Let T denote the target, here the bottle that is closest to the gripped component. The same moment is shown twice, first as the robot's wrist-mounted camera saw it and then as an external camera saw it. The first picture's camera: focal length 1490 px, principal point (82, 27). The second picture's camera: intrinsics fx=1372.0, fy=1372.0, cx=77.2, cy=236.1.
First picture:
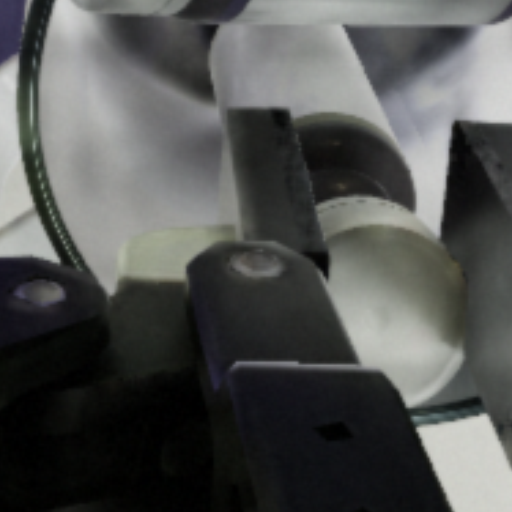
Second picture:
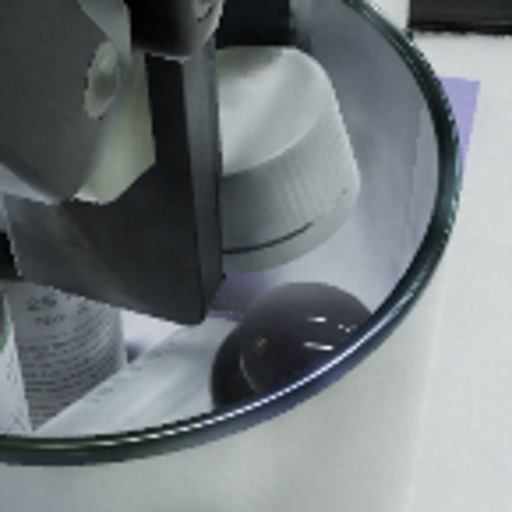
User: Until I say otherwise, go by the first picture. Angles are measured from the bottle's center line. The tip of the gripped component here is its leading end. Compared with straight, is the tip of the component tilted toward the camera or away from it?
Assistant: The tip is tilted 14° away from the camera.
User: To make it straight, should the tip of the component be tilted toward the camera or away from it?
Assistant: The tip should be tilted 14° toward the camera.
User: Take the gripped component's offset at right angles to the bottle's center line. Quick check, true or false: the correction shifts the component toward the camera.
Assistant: False
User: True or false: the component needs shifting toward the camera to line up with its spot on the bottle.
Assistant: False
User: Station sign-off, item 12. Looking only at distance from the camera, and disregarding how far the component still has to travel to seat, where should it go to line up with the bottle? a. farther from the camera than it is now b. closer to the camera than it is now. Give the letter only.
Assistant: a
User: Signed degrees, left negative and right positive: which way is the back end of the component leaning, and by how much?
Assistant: +4°
